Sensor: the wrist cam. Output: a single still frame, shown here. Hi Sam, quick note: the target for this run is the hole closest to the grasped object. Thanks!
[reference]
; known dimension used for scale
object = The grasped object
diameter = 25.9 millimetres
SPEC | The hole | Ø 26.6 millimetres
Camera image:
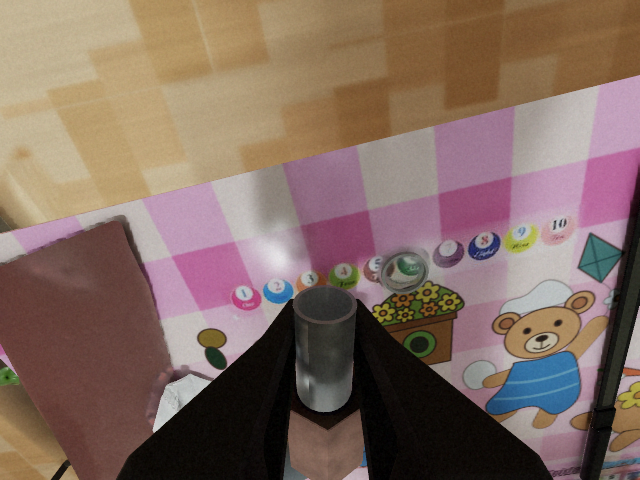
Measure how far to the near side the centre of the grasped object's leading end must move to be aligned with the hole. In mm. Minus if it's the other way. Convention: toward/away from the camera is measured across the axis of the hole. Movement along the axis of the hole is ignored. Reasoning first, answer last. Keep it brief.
Leading end at [324, 384], hole at [325, 384]
Gap along the axis ≈ 3.4 mm
Pushed straight in, it lands at [324, 389]
Its miss has a component of 5.8 px to the near side
Scale that way ≈ 1.89 px/mm
Offset = 5.8 / 1.89 = 3.1 mm
So: -3.1
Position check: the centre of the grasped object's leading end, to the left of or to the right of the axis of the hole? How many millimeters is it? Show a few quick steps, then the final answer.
Leading end at [324, 384], hole at [325, 384]
Gap along the axis ≈ 3.4 mm
Pushed straight in, it lands at [324, 389]
Its miss has a component of 1.1 px left
Scale that way ≈ 2.06 px/mm
Offset = 1.1 / 2.06 = 0.5 mm
So: 0.5 mm left
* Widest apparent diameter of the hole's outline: 54 px
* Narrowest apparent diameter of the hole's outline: 49 px
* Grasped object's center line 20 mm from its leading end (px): [324, 352]
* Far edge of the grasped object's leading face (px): [323, 362]
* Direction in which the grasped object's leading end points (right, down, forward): [0.00, 0.92, 0.38]
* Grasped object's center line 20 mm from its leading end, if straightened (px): [323, 353]
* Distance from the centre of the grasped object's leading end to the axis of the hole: 3.1 mm
